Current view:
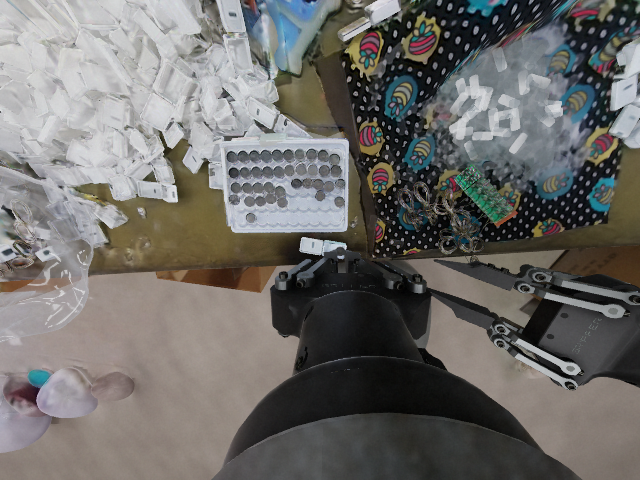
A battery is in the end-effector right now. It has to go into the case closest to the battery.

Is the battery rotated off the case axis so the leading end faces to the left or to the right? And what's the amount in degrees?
Can't tell exactly from this view: somewhere between 40.0 degrees left and 37.0 degrees right. A closer look or another angle would help.

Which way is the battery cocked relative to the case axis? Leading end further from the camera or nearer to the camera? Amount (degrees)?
Unclear from this view: somewhere between 36.0 degrees nearer and 41.0 degrees further. I'd look again from closer, or from another side.

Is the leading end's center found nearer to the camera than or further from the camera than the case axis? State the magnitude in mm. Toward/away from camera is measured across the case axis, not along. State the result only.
2.9 mm nearer

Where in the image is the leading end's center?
[340, 250]

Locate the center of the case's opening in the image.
[334, 250]

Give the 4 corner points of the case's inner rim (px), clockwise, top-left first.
[325, 242], [345, 246], [343, 258], [322, 254]

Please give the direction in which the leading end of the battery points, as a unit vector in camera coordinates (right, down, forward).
[0.05, -0.39, 0.92]

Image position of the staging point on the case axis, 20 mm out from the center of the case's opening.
[334, 256]

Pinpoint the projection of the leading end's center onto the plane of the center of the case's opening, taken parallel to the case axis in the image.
[339, 247]
